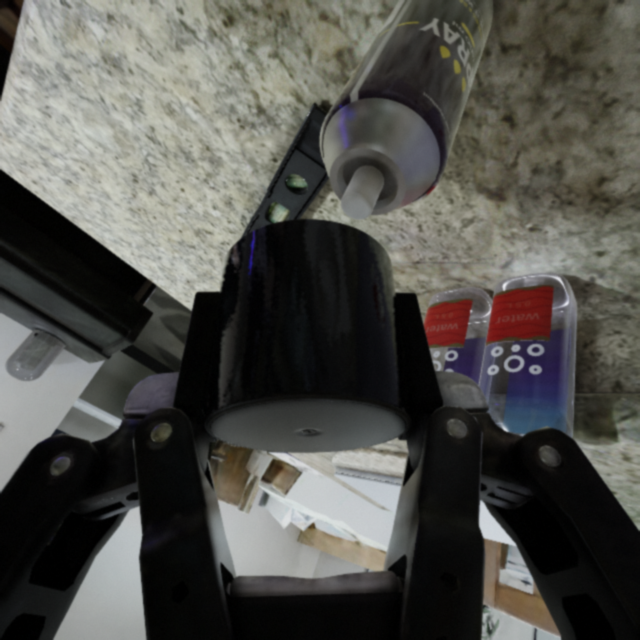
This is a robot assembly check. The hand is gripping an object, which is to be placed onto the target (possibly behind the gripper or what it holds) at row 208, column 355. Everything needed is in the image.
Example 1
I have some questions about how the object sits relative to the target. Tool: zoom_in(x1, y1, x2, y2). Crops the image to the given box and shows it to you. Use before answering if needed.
zoom_in(140, 100, 420, 380)
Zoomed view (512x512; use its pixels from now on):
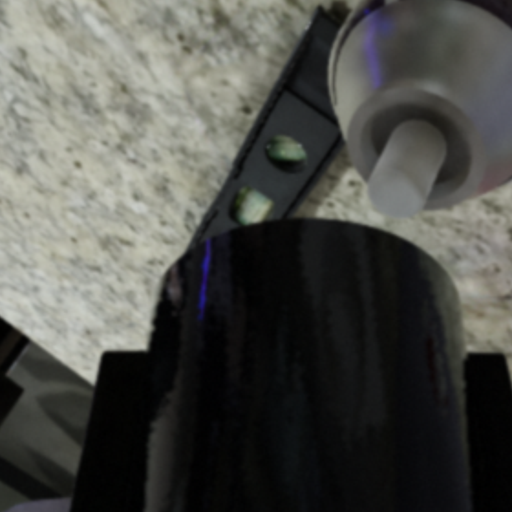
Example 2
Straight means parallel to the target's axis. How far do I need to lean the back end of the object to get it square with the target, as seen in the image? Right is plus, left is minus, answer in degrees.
-21°
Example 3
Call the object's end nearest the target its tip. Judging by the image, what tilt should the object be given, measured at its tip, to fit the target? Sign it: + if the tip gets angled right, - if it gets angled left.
21°
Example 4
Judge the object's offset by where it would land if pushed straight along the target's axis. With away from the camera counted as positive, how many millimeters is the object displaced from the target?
-1.7 mm
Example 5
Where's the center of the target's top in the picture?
(394, 198)
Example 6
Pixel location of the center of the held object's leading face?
(307, 327)
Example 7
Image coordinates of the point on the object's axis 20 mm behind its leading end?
(307, 430)
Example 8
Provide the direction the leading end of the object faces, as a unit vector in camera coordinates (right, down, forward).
[-0.02, -0.86, 0.50]
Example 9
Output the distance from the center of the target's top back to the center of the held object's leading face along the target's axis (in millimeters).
37.8 mm
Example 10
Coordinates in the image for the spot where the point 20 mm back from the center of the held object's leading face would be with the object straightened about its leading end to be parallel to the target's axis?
(261, 422)
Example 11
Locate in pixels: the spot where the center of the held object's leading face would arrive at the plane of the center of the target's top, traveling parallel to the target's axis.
(376, 182)
